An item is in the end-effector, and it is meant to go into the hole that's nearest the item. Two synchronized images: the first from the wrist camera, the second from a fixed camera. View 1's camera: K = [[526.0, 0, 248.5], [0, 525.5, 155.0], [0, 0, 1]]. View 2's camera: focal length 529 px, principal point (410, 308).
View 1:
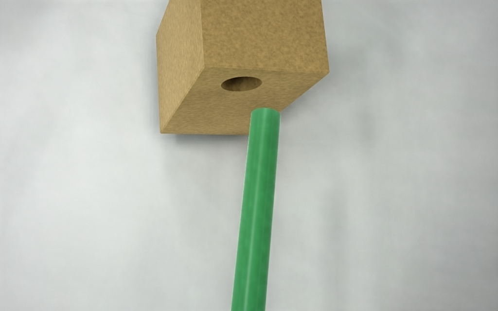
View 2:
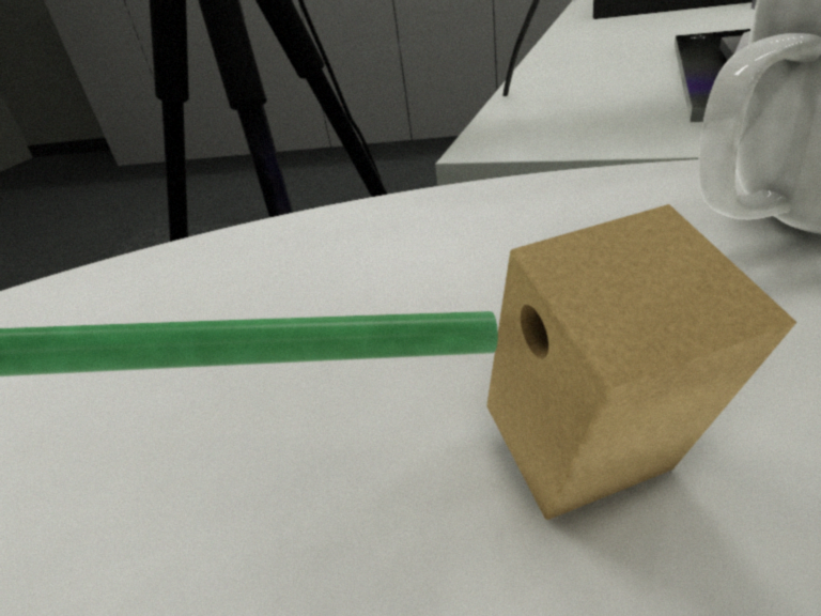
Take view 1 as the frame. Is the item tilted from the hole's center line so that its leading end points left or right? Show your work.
Leading end at (266, 115)
30 mm back along its center line: (255, 222)
If it were straight, that would be at (275, 227)
The difference has a component of 20.0 px left
At about 3.99 px/mm, that's 20.0 / 3.99 = 5.0 mm
Its rear end leans asin(5.0 / 30) = 10° that way, so its leading end points right
So: right

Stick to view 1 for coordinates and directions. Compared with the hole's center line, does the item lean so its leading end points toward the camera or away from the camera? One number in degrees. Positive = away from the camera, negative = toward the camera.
11

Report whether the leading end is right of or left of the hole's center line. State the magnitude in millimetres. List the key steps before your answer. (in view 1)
Leading end at (266, 115), hole at (241, 84)
Gap along the axis ≈ 12.0 mm
Pushed straight in, it lands at (262, 72)
Its miss has a component of 21.6 px right
Scale that way ≈ 3.57 px/mm
Offset = 21.6 / 3.57 = 6.1 mm
So: 6.1 mm right

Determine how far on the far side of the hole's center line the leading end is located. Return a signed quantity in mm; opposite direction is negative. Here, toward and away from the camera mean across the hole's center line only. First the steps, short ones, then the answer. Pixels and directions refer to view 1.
View 1: leading end at (266, 115), hole at (241, 84)
View 2: leading end at (491, 332), hole at (533, 331)
Let g be the gap along the axis, d the offset away from view 1's camera, and s the offset to the right in view 1
s ≈ 6.1 mm
In view 1 it looks 8.7 mm out along the axis: 0.94 g + 0.35 d - 0.01 s = 8.7
In view 2 it looks -2.4 mm across the axis (down is positive): 0.8 d + 0.6 s = -2.4
Solving: g = 12.1 mm, d = -7.6 mm
So: -7.6

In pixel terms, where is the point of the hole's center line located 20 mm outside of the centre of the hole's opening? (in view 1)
(246, 151)

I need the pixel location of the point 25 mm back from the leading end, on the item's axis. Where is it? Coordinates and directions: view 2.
(359, 338)

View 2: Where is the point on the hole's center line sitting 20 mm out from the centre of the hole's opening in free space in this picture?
(445, 360)

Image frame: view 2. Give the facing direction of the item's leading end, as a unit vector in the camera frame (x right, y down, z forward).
[0.99, -0.04, 0.14]

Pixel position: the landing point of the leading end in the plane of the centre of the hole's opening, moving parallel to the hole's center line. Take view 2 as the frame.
(547, 314)
